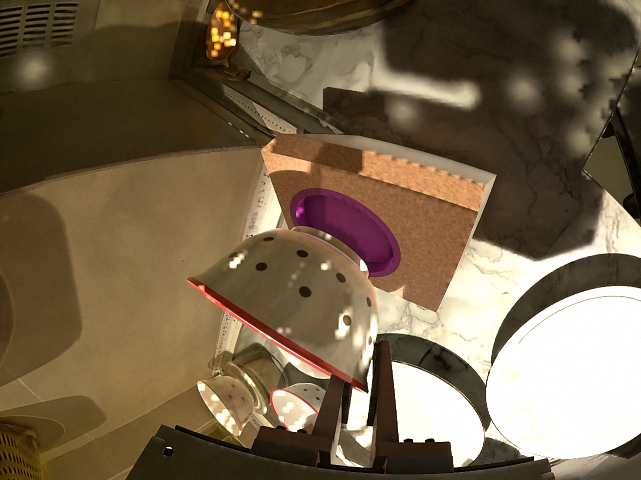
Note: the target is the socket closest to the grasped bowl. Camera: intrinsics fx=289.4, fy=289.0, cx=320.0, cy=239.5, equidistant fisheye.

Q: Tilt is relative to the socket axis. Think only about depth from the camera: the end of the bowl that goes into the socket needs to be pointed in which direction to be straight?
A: Away from the camera
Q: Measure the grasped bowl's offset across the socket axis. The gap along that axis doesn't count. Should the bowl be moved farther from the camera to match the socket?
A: Yes
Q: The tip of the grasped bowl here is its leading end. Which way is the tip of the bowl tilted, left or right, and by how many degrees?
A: Left, 2 degrees
